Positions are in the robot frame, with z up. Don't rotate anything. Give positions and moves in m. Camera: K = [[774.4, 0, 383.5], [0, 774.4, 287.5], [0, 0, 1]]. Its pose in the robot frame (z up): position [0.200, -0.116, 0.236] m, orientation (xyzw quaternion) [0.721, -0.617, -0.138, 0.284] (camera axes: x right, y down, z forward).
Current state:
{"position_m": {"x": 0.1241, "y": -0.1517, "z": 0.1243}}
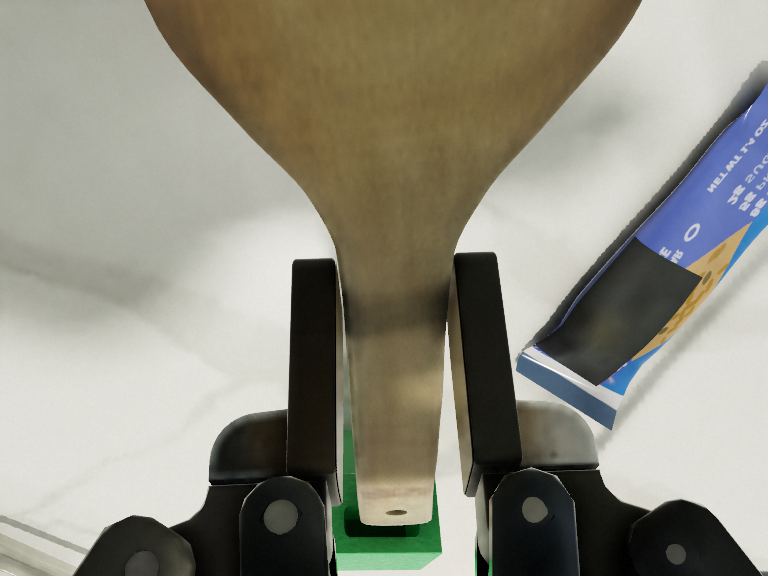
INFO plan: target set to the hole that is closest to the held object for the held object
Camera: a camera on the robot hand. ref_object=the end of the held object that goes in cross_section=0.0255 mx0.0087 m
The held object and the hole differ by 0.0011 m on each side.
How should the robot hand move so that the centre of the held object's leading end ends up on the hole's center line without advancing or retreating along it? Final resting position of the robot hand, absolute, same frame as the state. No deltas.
{"x": 0.1232, "y": -0.1464, "z": 0.1264}
